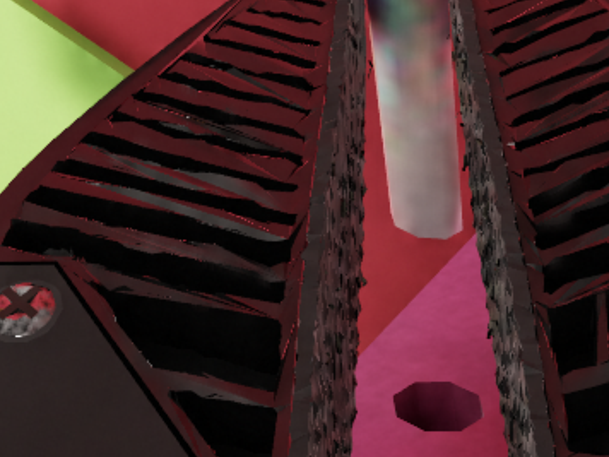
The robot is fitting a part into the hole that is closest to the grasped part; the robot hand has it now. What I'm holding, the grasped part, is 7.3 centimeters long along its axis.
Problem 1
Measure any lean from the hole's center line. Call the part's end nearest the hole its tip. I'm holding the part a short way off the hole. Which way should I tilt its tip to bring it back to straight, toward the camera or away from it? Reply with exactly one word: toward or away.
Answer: toward

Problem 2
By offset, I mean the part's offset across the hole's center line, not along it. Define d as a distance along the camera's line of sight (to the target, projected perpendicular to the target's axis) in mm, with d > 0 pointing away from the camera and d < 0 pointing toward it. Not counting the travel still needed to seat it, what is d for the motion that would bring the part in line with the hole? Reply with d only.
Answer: -5.2

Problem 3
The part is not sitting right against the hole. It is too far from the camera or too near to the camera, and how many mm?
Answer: Too far from the camera, by 5.2 mm.

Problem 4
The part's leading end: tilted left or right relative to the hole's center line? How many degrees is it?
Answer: 3° left

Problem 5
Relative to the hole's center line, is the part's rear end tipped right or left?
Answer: right

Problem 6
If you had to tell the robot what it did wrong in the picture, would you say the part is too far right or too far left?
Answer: I'd say it's too far right.

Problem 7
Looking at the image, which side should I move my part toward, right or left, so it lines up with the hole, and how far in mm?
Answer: Left, 2.3 mm
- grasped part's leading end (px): [426, 221]
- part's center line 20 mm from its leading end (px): [417, 103]
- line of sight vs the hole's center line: 41°
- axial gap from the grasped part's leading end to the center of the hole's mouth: 27.4 mm
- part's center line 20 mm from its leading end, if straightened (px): [405, 89]
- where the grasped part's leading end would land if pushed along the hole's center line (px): [450, 374]
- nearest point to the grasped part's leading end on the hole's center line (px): [411, 252]
